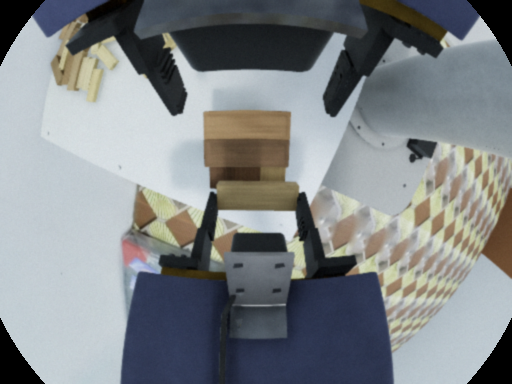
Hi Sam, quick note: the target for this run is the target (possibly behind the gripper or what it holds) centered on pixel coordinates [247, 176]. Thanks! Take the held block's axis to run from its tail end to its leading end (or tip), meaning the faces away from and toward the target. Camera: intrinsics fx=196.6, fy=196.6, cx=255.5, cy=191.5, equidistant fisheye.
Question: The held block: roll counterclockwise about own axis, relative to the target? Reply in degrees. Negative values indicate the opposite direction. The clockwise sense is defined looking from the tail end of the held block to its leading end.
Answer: 1
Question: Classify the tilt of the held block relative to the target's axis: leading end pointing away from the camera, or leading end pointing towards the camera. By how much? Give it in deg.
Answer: 0°
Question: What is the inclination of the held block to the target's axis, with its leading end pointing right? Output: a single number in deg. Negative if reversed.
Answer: 1
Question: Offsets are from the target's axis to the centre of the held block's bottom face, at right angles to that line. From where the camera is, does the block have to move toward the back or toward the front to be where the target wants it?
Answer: front
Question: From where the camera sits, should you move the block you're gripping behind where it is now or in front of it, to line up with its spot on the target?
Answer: In front
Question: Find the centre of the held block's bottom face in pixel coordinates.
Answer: (257, 193)
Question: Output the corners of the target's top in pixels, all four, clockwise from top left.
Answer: (234, 163), (260, 163), (259, 189), (234, 189)
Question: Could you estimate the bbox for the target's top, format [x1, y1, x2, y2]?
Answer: [234, 163, 260, 189]
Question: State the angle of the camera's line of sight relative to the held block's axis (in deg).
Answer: 19°
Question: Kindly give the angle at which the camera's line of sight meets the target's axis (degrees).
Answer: 15°
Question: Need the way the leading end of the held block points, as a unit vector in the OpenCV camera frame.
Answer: [0.00, -0.33, 0.95]
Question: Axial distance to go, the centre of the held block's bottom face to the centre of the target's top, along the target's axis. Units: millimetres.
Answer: Unclear from nearly end-on: about 0 to 18 mm. A side view would help.
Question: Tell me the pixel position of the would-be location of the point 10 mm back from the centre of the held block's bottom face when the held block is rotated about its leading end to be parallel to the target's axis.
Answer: (257, 197)
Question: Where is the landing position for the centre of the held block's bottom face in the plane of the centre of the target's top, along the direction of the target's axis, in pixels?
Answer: (257, 192)
